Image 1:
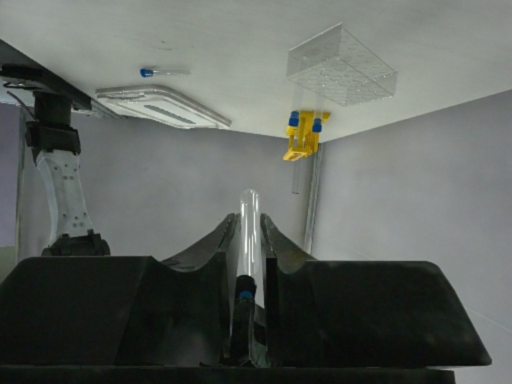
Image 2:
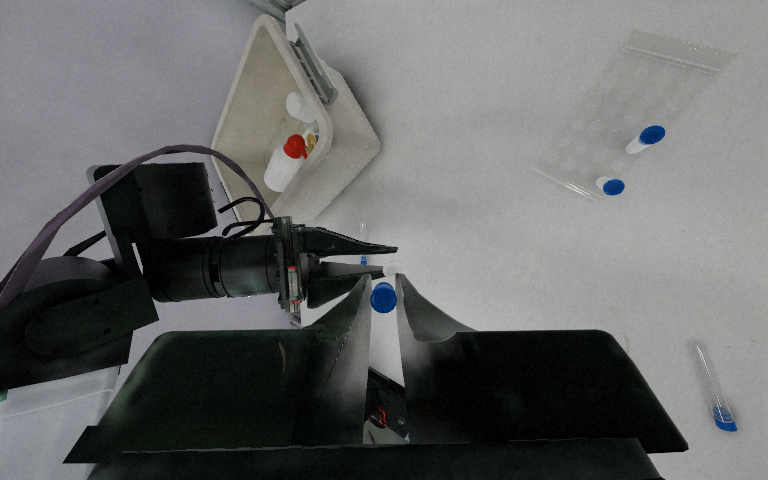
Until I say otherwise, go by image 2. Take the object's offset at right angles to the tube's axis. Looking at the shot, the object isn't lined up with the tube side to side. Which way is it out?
Left
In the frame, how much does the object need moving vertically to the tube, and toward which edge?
5 mm, toward the top edge
